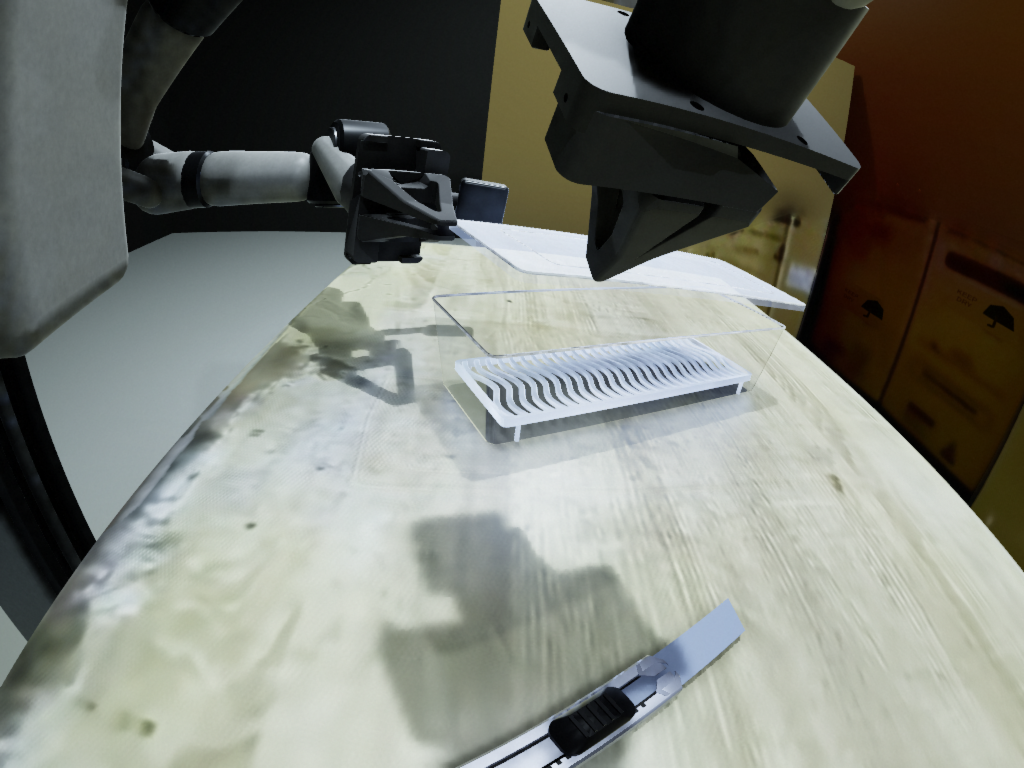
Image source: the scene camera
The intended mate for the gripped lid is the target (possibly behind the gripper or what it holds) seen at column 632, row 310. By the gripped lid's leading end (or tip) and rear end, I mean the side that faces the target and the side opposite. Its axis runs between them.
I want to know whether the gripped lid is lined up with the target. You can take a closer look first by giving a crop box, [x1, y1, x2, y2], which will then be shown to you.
[414, 0, 1024, 610]
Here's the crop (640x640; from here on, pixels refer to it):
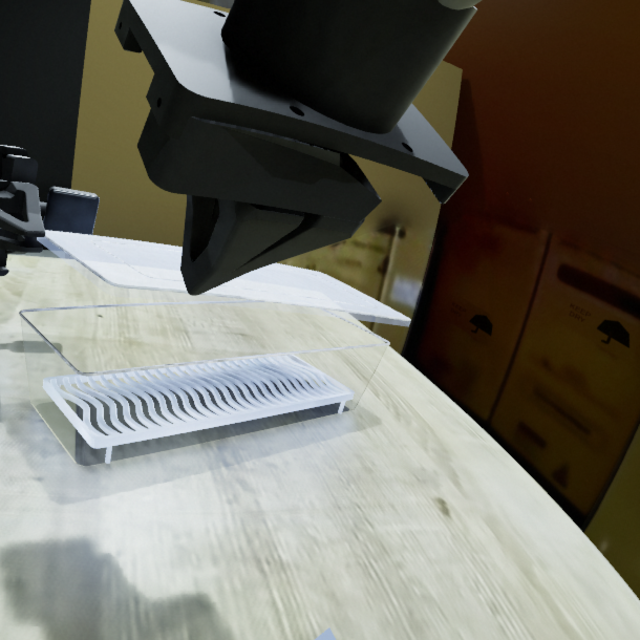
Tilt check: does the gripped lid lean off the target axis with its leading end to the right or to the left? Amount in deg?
6° left
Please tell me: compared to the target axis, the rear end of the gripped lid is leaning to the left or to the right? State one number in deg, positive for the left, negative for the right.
-6
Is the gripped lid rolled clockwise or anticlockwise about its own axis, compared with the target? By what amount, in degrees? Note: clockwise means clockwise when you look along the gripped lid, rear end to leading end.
0°
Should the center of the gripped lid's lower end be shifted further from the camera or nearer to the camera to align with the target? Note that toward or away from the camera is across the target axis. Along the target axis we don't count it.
Nearer
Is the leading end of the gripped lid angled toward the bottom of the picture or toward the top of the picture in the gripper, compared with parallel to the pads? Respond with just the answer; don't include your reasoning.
Down
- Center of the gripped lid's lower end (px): [251, 282]
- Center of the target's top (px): [229, 325]
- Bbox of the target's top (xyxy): [15, 300, 393, 375]
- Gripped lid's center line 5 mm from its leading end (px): [253, 276]
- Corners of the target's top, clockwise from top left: [15, 310], [305, 300], [393, 343], [79, 375]
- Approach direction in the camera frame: [-0.10, 0.88, 0.46]
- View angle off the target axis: 73°
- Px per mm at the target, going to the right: 1.4
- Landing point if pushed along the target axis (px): [243, 324]
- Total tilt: 6°
